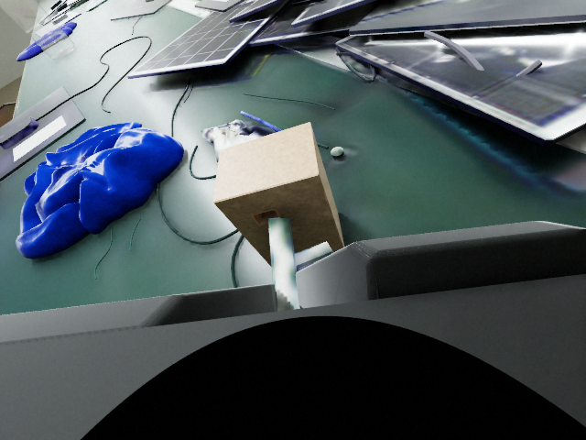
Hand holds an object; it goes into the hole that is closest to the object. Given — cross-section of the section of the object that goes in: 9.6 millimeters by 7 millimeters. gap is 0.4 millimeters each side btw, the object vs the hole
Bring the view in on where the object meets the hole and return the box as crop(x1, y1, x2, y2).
crop(210, 190, 330, 310)
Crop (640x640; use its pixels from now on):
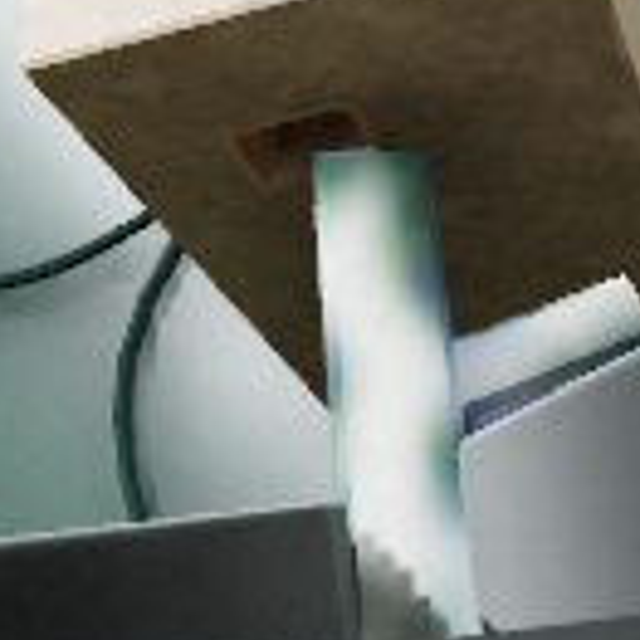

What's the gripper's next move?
Roll the object 21.9° counterclockwise, as seen from its tail end. Shift the object 5.4 mm left and 3.0 mm farther from the camera. Then push it straight in.
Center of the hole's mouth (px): (304, 147)
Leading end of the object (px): (370, 166)
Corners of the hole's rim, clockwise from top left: (229, 136), (345, 107), (377, 158), (266, 185)
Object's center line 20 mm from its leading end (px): (378, 391)
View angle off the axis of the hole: 53.7°
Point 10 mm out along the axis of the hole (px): (305, 248)
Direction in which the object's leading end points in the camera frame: [-0.06, -0.82, 0.57]
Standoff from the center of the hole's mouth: 4.2 mm
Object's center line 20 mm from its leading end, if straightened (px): (379, 390)
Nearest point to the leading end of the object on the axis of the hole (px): (305, 189)
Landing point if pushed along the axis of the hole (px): (369, 124)
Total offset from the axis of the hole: 6.1 mm
